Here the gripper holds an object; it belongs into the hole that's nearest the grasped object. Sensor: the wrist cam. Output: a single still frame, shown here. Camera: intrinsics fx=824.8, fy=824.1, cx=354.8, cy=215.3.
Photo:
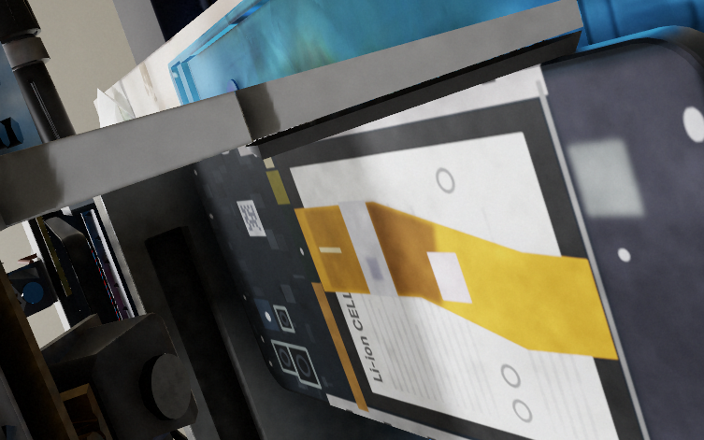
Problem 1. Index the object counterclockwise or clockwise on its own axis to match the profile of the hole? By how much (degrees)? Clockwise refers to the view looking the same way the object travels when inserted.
Clockwise, 1 deg

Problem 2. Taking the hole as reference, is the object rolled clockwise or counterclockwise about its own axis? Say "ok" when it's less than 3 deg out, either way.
ok

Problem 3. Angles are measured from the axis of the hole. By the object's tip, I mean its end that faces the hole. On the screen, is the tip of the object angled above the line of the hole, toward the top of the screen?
No

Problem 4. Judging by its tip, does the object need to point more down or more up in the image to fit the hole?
up

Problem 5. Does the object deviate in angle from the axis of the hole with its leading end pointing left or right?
Left

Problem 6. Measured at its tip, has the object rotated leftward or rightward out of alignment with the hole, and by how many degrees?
Leftward, 11°

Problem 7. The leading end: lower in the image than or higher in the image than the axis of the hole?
Higher

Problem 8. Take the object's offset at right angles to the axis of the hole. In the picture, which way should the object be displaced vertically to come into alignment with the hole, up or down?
Down
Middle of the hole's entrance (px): (212, 355)
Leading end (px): (240, 267)
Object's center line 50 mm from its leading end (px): (326, 274)
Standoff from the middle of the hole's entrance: 11.2 mm
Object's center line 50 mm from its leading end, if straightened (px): (289, 289)
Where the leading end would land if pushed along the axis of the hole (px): (231, 263)
